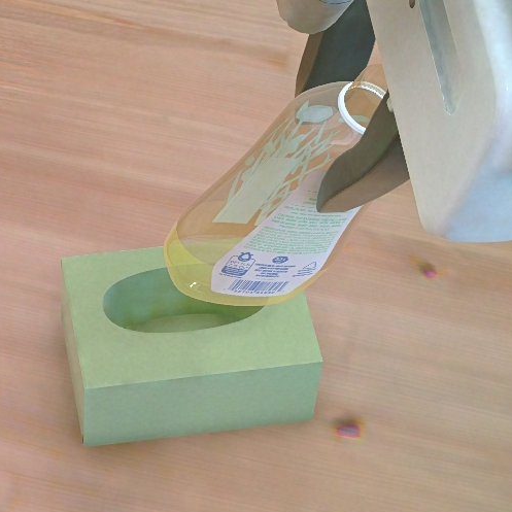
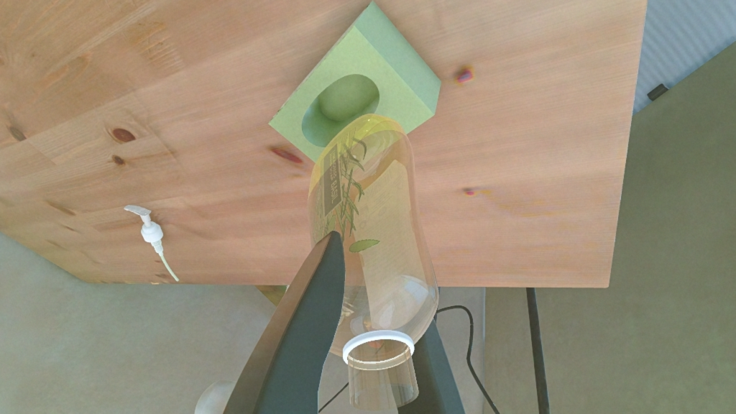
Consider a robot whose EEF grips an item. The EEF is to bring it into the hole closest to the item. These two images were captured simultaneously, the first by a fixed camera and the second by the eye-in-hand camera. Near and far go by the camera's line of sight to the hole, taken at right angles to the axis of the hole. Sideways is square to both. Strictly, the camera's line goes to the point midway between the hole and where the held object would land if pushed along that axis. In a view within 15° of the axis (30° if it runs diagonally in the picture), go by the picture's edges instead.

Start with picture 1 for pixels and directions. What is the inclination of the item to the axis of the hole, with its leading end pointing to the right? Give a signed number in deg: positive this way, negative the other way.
-20
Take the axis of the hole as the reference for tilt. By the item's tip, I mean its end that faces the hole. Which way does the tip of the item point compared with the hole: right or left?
Left
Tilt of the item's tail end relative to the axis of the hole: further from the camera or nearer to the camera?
nearer
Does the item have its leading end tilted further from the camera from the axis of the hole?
yes
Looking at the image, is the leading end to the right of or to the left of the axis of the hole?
right
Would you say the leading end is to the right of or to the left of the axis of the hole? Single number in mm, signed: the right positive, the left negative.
19.1
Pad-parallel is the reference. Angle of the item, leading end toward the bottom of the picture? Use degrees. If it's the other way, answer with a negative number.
0
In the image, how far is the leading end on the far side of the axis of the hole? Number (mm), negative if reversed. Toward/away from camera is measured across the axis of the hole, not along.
-13.7
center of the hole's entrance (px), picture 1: (186, 297)
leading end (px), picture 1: (231, 271)
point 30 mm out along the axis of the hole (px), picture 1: (189, 257)
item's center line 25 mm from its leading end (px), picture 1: (254, 242)
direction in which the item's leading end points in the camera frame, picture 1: [-0.32, 0.48, 0.81]
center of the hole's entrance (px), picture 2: (337, 114)
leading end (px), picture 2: (353, 155)
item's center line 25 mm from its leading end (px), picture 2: (356, 177)
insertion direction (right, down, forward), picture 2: [0.24, -0.72, 0.65]
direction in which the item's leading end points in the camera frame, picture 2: [-0.09, -0.65, 0.76]
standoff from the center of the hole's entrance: 40.4 mm
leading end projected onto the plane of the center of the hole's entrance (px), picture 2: (368, 120)
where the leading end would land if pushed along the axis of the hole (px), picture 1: (225, 325)
